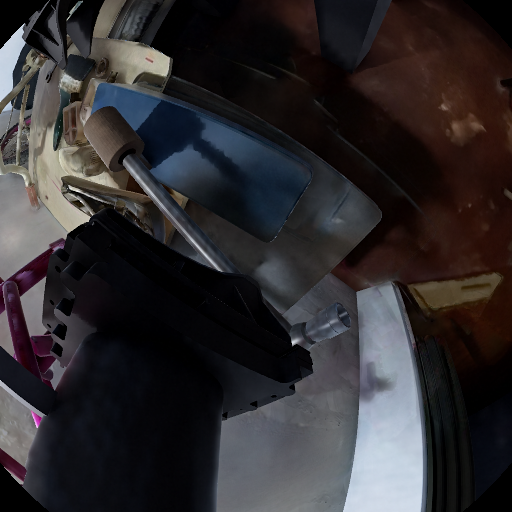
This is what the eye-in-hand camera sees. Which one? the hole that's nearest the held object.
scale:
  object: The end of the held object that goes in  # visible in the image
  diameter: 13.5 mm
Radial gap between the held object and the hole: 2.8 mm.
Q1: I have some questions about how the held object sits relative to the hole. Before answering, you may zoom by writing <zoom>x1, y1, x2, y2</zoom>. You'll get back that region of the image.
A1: <zoom>80, 120, 180, 220</zoom>
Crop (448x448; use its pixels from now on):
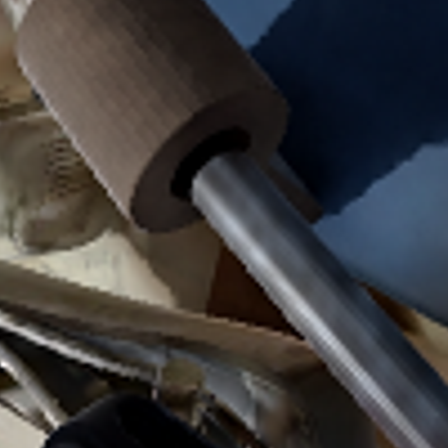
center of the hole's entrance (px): (210, 163)
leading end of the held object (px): (218, 175)
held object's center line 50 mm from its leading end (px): (363, 346)
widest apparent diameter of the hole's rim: 99 px
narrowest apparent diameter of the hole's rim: 44 px
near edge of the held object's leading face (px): (206, 159)
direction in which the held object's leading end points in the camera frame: [-0.68, -0.73, -0.05]
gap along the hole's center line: 5 mm
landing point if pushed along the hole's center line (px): (206, 159)
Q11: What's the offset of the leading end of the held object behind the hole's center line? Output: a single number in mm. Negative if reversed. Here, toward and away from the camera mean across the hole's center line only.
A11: -3
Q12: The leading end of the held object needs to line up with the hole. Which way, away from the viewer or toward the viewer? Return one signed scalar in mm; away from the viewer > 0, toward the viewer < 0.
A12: 3
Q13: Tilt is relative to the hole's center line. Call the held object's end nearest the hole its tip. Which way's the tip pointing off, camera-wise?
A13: Away from the camera.
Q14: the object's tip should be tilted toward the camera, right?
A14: yes
